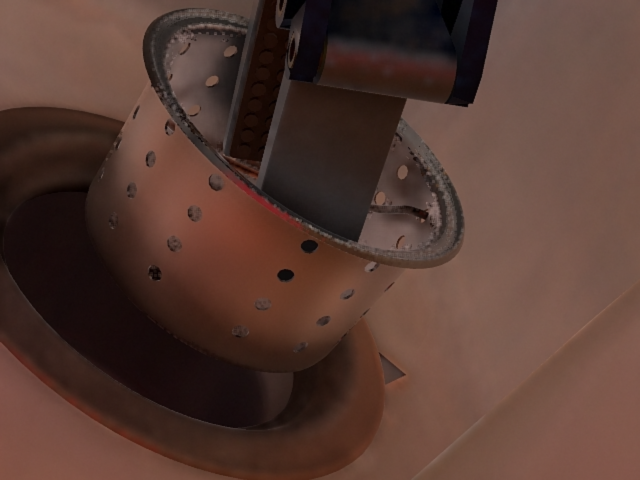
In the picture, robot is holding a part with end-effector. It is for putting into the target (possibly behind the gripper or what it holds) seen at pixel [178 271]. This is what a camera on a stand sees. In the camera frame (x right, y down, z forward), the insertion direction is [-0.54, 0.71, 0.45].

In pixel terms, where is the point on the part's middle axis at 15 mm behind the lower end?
(244, 222)
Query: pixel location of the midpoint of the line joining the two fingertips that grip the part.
(280, 207)
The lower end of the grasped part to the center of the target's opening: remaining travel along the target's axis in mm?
3.8 mm
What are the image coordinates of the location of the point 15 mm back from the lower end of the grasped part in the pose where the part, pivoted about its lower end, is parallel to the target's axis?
(244, 221)
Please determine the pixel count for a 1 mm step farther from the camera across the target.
2.4
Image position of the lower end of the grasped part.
(209, 270)
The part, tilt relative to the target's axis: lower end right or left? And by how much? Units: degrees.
0.1° left
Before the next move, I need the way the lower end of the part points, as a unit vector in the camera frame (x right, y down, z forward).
[-0.54, 0.71, 0.45]
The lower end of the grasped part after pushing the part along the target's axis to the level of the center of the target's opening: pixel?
(200, 282)
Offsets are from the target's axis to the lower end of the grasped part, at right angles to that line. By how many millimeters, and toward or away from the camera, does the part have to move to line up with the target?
2.1 mm toward the camera.
